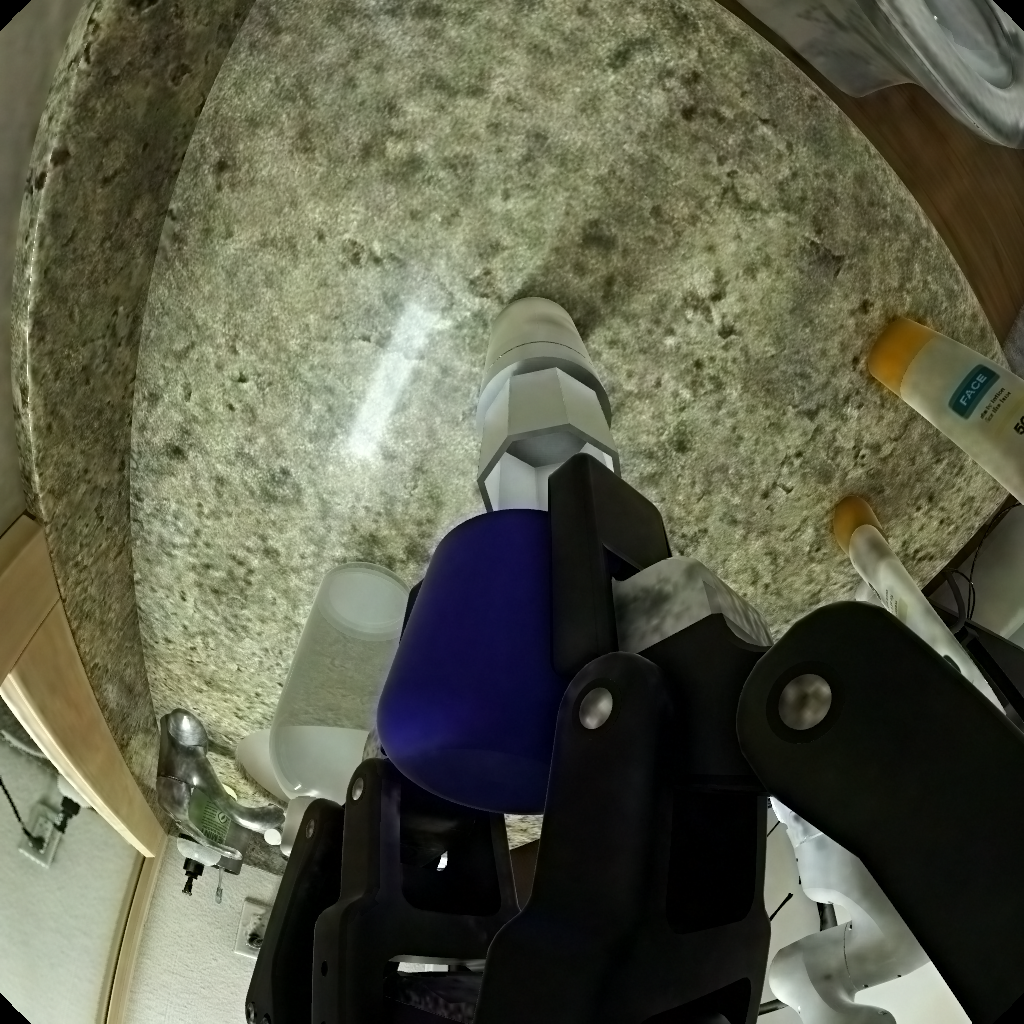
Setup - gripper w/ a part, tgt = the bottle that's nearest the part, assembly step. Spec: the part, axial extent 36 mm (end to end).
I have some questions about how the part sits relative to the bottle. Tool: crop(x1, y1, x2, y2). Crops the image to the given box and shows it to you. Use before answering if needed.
crop(270, 420, 830, 980)
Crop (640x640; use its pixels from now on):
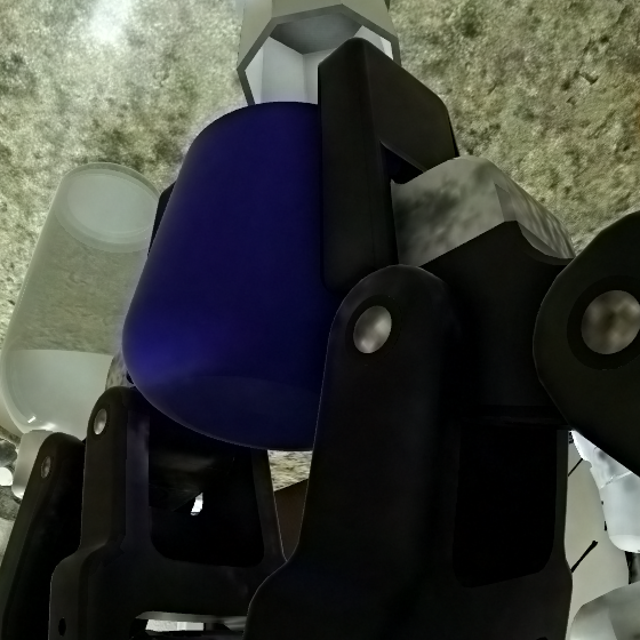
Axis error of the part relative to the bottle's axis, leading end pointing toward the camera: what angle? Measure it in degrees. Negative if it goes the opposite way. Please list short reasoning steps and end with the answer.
If it were straight, the part would be seen about 46° from end-on
It's seen about 46° from end-on
Its tail end leans 46 - 46 = 0°
Answer: 0
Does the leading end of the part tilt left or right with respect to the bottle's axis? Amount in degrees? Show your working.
Leading end at (296, 197)
30 mm back along its center line: (266, 371)
If it were straight, that would be at (300, 374)
The difference has a component of 33.4 px left
At about 8.42 px/mm, that's 33.4 / 8.42 = 4.0 mm
Its tail end leans asin(4.0 / 30) = 8° that way, so its leading end points right
Answer: Right, 8°
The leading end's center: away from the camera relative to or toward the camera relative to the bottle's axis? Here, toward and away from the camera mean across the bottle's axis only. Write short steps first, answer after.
Leading end at (296, 197), bottle at (323, 81)
Gap along the axis ≈ 20.8 mm
Pushed straight on, it lands at (293, 115)
Its miss has a component of 31.6 px away from the camera
Scale that way ≈ 4.53 px/mm
Offset = 31.6 / 4.53 = 7.0 mm
Answer: Away
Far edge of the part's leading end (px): (302, 268)
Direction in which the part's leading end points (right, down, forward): [0.14, -0.58, 0.80]
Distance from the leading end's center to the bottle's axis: 9.0 mm
